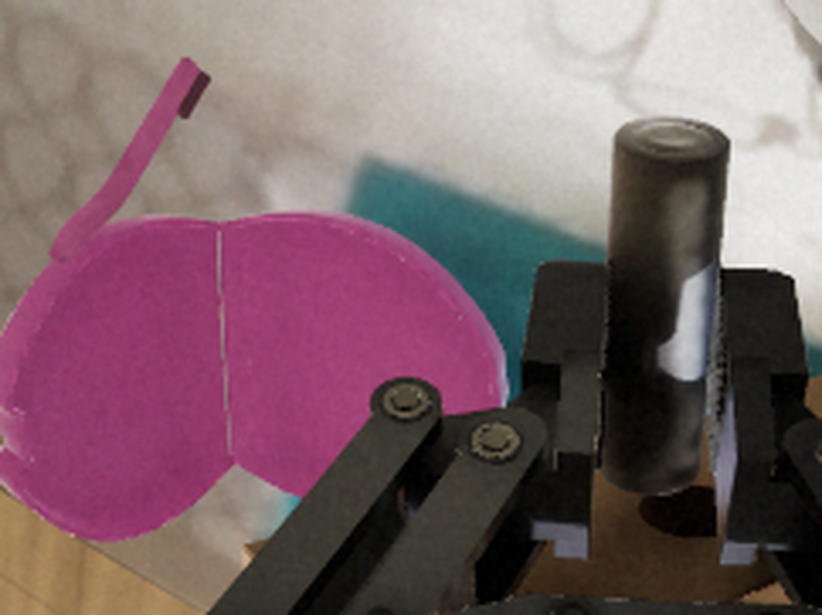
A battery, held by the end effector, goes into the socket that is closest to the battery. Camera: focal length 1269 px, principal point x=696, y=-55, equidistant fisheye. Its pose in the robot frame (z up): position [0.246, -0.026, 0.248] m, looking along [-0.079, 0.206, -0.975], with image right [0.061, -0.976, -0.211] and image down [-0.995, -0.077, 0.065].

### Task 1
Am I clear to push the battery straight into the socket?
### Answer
Not yet. Swing the battery's rear end 9 degrees to the far side, pivoting on its leading end. Shift the battery 6.1 mm right and 2.3 mm to the far side. Then slide it straight in.

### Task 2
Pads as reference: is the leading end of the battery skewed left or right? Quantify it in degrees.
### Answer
left, 1 degree

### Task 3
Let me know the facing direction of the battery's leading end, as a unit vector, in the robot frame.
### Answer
[-0.99, 0.05, -0.16]

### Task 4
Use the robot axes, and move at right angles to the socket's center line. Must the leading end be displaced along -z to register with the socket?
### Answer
yes

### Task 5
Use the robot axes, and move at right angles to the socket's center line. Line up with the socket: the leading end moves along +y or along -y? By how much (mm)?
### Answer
-y, 5.5 mm

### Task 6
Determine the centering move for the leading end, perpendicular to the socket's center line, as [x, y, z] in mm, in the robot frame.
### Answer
[0.0, -5.5, -3.4]

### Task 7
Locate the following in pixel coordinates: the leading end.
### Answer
x=648, y=473

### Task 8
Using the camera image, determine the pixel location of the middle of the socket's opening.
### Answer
x=692, y=510

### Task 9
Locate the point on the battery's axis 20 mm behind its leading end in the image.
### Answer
x=657, y=345

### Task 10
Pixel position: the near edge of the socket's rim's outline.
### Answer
x=691, y=537

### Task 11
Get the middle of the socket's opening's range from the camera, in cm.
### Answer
17.4 cm

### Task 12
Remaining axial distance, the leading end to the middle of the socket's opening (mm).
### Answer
6.6 mm

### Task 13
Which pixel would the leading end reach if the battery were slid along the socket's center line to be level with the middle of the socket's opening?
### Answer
x=645, y=515

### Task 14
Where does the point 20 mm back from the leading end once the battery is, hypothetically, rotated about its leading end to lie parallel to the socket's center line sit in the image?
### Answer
x=656, y=333
